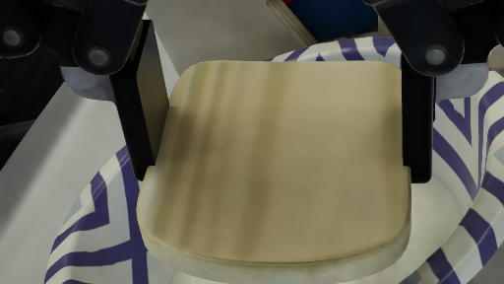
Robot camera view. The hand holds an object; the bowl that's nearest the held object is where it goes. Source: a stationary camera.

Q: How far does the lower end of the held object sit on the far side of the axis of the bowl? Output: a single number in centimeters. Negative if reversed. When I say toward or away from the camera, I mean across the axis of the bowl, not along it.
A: -3.45
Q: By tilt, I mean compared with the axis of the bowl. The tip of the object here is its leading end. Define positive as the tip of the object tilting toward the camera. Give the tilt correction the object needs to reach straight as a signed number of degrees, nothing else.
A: 15
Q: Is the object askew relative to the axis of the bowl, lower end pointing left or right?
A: Left
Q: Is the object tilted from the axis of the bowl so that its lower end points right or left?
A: Left
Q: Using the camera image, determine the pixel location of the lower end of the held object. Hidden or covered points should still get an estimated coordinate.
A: (281, 177)
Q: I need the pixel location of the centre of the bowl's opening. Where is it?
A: (269, 185)
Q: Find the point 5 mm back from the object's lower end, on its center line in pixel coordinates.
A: (279, 163)
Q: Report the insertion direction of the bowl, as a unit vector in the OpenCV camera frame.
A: [0.40, 0.76, 0.52]
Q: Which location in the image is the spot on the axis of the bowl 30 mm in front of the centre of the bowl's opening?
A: (227, 104)
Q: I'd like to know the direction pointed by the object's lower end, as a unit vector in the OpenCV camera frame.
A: [0.10, 0.71, 0.70]
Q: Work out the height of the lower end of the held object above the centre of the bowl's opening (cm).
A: 2.33 cm
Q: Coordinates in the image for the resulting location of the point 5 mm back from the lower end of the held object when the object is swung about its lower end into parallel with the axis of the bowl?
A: (273, 162)
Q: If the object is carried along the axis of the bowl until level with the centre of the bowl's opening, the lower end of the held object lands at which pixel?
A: (315, 243)
